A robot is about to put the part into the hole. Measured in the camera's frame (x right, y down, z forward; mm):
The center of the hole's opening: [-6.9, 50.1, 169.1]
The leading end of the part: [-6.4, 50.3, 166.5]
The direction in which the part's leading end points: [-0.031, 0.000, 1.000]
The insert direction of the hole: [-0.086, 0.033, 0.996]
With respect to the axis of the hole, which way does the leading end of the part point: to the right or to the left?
right
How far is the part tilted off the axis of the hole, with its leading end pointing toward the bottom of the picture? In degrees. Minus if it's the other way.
-1.9
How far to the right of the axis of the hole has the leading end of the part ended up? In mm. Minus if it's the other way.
0.3
